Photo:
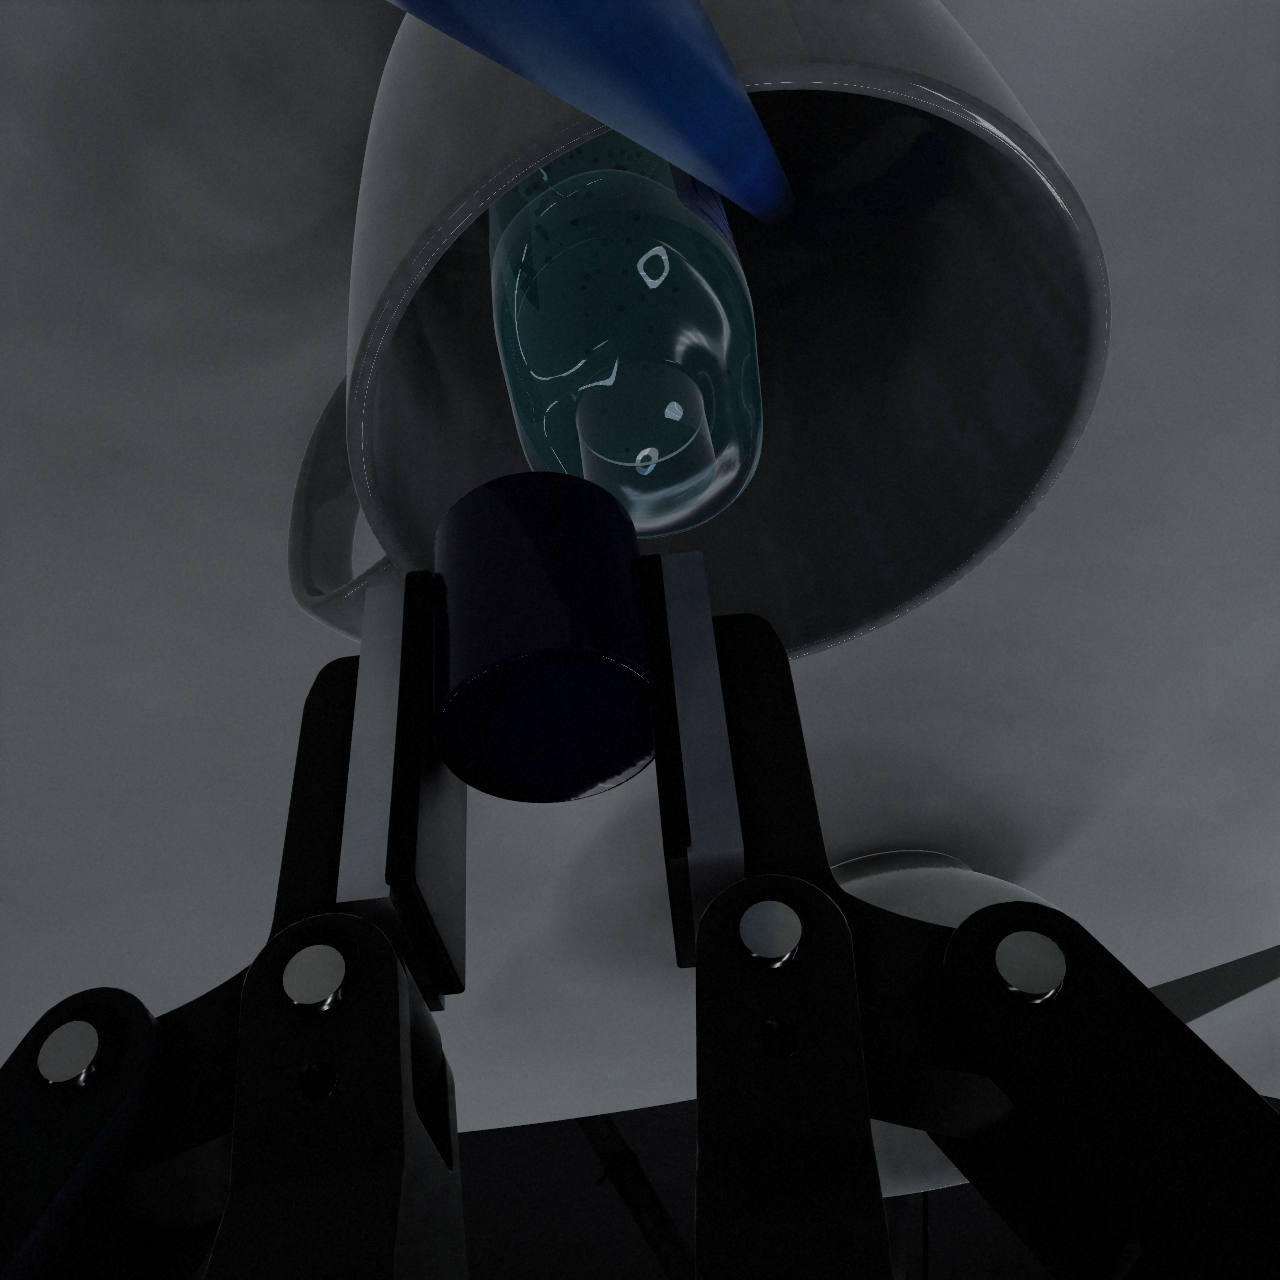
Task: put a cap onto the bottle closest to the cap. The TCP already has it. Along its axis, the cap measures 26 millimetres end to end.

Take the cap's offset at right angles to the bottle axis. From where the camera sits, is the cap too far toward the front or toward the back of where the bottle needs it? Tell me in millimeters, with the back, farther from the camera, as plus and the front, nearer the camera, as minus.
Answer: +2.1 mm

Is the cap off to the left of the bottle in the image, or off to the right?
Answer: It's off to the left.

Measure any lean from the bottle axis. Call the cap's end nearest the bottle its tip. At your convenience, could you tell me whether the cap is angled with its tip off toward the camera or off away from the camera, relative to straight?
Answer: Away

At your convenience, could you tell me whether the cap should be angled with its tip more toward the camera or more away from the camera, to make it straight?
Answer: Toward

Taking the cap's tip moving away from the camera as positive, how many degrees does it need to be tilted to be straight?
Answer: -3°
